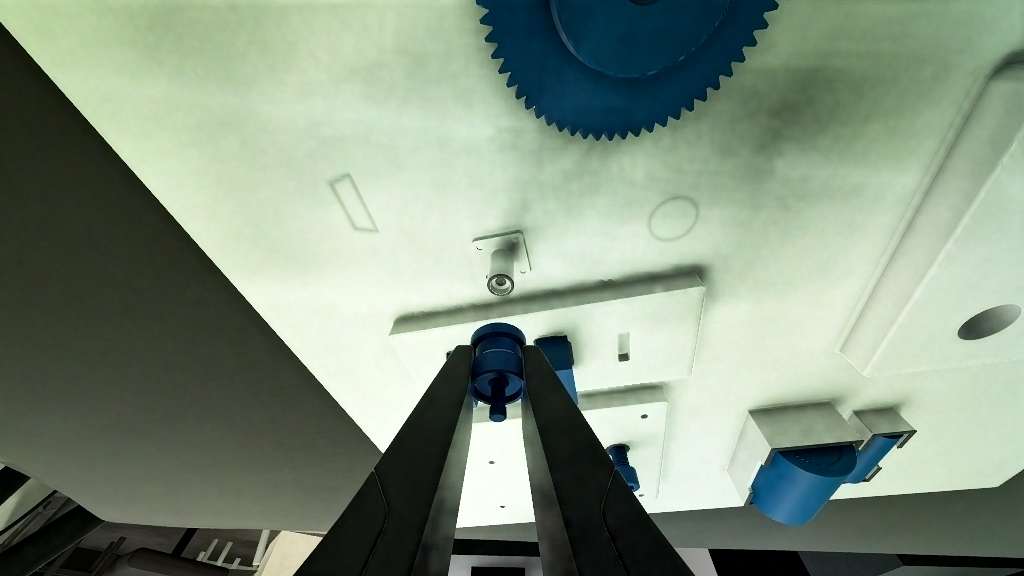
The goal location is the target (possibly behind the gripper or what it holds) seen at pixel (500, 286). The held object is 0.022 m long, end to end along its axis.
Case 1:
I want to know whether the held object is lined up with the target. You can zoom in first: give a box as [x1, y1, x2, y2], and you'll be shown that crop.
[350, 220, 590, 460]
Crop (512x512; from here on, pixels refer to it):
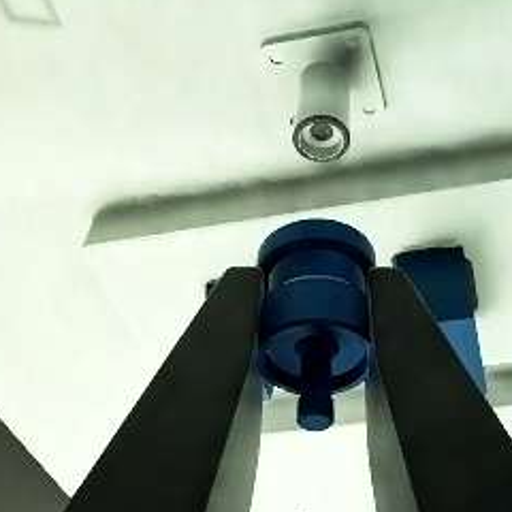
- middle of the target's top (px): (321, 141)
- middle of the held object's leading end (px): (316, 258)
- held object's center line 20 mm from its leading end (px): (314, 401)
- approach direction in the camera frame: [0.00, -0.60, 0.80]
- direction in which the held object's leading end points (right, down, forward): [-0.02, -0.61, 0.79]
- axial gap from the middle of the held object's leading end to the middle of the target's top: 20 mm
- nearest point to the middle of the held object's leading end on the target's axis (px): (316, 238)
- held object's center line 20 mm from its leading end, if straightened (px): (309, 400)
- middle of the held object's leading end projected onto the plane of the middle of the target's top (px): (321, 159)

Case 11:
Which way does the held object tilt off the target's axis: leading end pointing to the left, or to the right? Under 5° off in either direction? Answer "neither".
neither

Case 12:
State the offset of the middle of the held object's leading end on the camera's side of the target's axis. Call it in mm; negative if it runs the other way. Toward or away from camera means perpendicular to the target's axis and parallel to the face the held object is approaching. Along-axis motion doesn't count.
-3
